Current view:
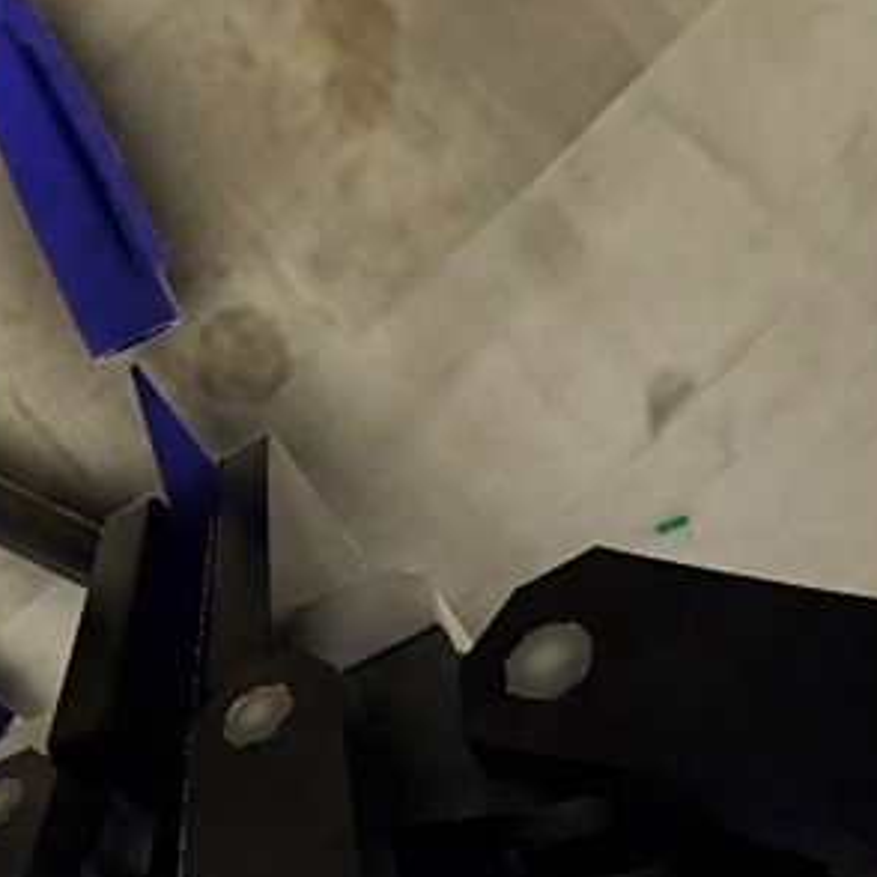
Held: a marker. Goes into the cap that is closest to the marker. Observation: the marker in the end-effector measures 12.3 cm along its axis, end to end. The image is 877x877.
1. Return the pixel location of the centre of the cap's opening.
(137, 340)

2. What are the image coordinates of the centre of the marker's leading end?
(132, 365)

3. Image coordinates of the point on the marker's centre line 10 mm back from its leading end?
(170, 440)

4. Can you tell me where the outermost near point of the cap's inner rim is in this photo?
(136, 338)

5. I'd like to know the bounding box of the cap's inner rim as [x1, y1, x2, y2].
[101, 323, 173, 358]

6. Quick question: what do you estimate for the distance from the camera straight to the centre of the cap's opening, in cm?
10.1 cm

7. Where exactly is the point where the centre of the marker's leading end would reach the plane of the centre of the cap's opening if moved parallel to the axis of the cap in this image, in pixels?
(124, 348)

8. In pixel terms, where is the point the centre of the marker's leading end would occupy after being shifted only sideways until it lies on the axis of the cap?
(146, 358)

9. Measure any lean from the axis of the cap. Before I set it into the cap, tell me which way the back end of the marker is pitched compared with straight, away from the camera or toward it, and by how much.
Toward the camera by 12°

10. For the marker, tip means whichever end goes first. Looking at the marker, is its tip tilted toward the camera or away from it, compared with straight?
away

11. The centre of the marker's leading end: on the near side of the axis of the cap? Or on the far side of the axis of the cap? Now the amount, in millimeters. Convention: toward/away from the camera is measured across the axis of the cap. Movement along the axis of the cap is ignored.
Unclear from this view: probably between 7.0 mm to the near side and 15.0 mm to the far side. A closer look or another angle would help.

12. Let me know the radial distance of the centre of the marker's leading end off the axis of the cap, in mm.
2.4
